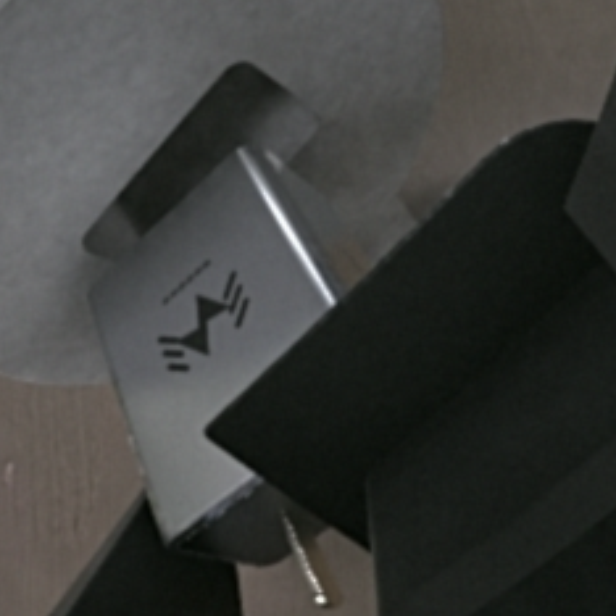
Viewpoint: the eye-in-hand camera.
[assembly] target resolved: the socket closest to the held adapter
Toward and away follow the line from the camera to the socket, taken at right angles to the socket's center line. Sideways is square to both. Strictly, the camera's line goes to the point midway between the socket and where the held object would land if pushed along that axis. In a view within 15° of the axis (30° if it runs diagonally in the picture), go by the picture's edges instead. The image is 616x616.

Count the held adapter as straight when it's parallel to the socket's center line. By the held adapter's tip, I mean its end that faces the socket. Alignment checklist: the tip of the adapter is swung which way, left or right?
right
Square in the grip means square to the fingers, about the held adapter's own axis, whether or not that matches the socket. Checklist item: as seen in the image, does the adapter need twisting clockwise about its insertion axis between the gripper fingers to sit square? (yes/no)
No
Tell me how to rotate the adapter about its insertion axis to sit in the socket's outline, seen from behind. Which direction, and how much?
Counterclockwise, 3 degrees
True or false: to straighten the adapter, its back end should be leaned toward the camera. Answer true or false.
false
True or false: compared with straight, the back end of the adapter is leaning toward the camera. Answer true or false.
true
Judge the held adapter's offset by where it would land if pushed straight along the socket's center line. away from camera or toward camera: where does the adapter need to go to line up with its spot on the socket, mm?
toward camera, 6.6 mm
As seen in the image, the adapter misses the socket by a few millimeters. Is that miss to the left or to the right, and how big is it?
To the left, 6.7 mm
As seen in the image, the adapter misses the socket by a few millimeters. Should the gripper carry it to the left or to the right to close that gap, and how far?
To the right, 6.7 mm
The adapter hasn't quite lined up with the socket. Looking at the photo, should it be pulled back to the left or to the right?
It should be pulled back to the right.
